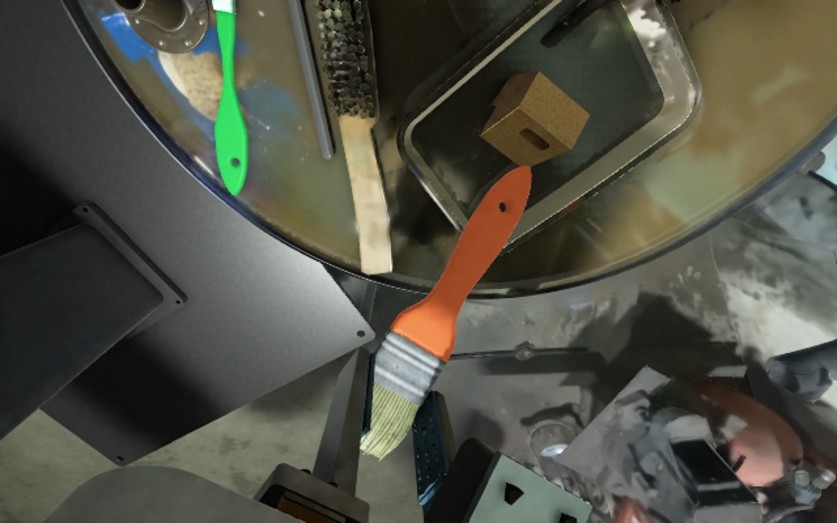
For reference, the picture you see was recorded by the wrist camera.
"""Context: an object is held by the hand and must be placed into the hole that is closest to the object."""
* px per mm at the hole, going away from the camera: 1.0
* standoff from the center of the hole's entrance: 17.9 mm
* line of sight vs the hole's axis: 58°
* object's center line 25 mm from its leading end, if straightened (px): [505, 205]
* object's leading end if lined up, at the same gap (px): [519, 165]

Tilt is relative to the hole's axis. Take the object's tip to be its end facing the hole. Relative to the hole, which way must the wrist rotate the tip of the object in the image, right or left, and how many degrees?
Left, 2 degrees

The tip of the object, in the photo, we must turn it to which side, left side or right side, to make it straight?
left
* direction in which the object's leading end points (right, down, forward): [0.53, -0.84, 0.10]
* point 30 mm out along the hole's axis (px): [509, 184]

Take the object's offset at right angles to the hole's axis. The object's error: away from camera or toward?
Toward the camera.

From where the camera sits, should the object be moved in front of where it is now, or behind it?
behind

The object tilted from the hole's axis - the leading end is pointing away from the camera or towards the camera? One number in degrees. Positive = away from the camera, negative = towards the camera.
-2

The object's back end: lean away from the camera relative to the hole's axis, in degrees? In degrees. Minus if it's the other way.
2
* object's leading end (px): [526, 167]
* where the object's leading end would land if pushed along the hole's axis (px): [541, 140]
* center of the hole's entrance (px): [534, 139]
